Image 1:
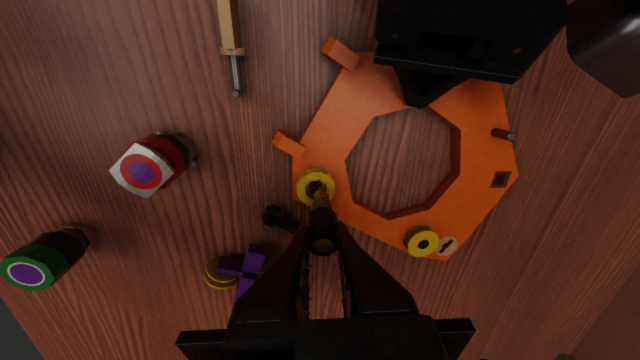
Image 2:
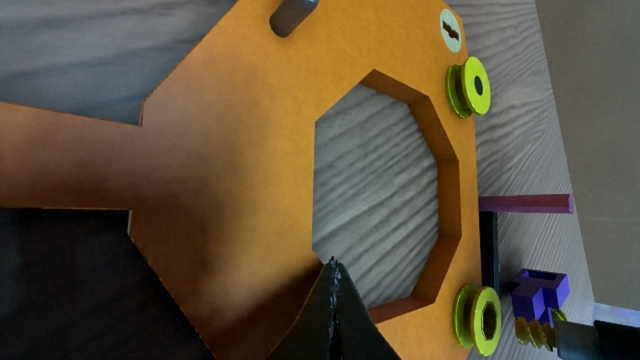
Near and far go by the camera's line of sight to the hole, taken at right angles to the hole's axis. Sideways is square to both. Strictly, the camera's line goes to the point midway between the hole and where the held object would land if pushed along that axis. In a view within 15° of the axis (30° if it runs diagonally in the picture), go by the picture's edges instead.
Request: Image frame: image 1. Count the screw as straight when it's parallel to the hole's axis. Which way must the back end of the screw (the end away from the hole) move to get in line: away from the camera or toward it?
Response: Toward it
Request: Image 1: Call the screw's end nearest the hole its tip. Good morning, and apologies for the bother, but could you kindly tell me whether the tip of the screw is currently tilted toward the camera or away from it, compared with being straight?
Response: Toward
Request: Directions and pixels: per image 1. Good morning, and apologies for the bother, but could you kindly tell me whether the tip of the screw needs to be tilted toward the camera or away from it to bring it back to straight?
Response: Away
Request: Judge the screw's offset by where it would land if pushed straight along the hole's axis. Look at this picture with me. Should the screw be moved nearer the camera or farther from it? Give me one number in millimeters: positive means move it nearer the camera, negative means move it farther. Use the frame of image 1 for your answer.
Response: -2.1 mm
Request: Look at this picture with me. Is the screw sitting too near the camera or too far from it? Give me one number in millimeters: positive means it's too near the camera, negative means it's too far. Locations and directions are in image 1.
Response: +2.1 mm
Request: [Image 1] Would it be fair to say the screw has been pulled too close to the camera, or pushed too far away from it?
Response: pulled
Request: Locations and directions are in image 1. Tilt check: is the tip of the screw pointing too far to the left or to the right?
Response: right
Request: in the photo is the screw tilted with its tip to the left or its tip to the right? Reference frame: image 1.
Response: right
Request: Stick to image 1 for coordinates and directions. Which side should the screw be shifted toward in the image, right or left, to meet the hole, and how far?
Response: Left, 3.6 mm
